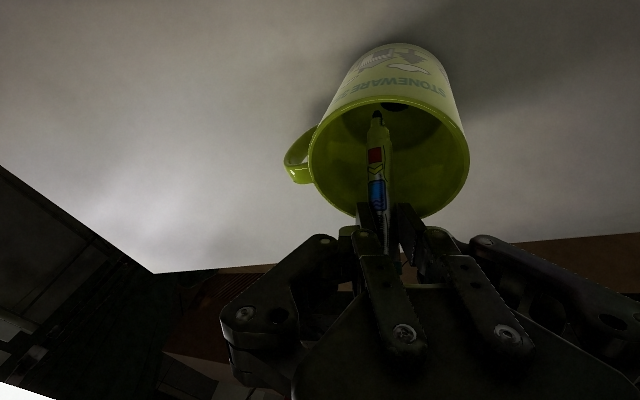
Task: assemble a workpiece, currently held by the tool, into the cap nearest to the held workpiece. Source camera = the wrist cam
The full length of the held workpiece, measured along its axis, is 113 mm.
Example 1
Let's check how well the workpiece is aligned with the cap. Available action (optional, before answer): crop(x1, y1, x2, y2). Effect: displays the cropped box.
crop(330, 80, 430, 180)
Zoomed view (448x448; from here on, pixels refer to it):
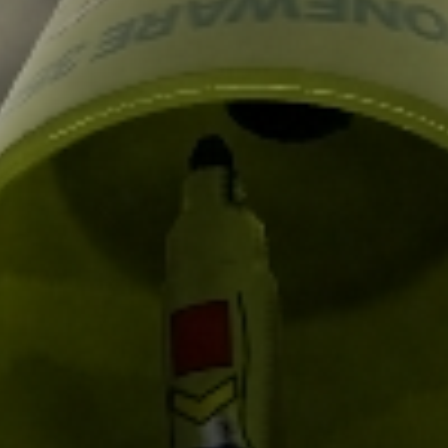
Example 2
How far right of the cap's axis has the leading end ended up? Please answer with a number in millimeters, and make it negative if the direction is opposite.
-9.9
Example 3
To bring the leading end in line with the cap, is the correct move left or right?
right
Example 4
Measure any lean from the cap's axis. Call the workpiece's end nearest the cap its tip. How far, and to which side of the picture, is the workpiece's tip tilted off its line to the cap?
15.4° to the left
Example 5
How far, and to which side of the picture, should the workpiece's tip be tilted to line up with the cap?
15.4° to the right
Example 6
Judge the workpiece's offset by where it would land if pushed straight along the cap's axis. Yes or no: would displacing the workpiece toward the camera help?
Yes
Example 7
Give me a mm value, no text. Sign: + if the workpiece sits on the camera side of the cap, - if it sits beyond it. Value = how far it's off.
-3.1
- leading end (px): (209, 137)
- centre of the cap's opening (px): (284, 109)
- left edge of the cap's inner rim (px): (234, 100)
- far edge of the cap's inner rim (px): (276, 136)
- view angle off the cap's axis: 58.2°
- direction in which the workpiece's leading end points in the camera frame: [0.00, -0.98, 0.22]
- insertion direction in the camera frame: [0.26, -0.95, 0.16]
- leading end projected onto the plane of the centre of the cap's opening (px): (216, 109)
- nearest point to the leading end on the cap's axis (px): (277, 139)
